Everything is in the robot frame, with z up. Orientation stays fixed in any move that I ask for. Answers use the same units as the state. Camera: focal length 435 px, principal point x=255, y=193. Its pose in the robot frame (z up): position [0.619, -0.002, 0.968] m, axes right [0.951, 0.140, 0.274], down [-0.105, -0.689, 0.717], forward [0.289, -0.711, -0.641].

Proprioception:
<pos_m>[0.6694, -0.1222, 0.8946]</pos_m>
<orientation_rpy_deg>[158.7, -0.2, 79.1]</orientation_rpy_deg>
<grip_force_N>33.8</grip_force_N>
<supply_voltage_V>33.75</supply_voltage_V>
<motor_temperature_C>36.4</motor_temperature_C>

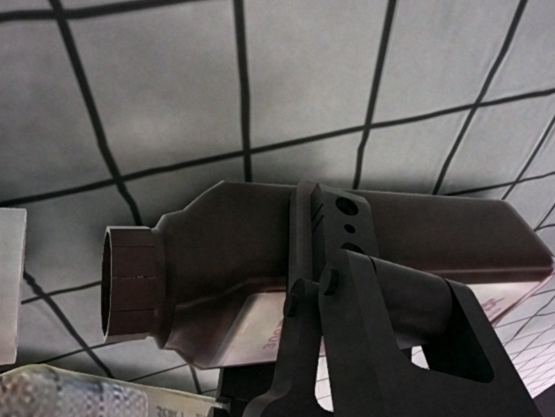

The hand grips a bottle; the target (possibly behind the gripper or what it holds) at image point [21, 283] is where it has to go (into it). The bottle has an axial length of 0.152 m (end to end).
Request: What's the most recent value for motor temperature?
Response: 36.4 C

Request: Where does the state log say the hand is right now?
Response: [0.6694, -0.1222, 0.8946]
